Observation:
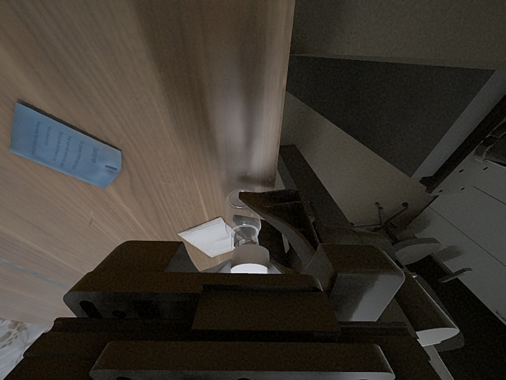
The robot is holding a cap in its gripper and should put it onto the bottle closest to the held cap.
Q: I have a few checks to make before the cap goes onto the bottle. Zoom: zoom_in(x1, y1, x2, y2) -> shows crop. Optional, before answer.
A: zoom_in(210, 190, 310, 290)
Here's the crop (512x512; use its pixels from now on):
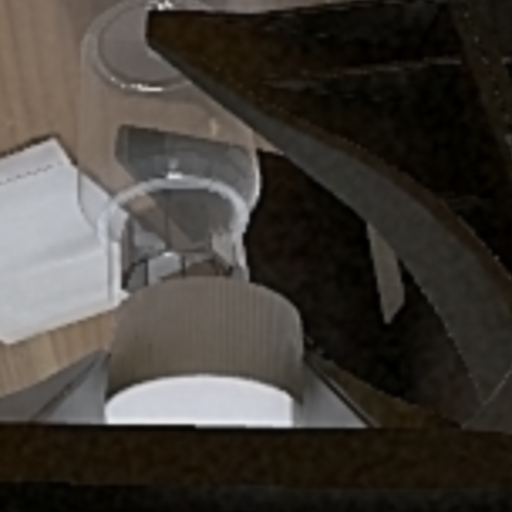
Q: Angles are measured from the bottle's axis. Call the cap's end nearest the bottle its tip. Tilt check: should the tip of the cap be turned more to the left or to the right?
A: left
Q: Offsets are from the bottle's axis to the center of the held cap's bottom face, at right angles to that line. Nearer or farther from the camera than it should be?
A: nearer
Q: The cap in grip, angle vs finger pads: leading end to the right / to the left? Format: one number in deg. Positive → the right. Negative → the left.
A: 0
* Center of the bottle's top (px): (177,278)
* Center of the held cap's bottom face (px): (205,325)
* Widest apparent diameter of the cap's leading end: 189 px
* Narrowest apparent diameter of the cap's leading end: 91 px
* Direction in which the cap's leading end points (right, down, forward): [0.01, -0.66, 0.75]
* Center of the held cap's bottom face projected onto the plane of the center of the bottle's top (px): (196,234)
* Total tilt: 7 degrees
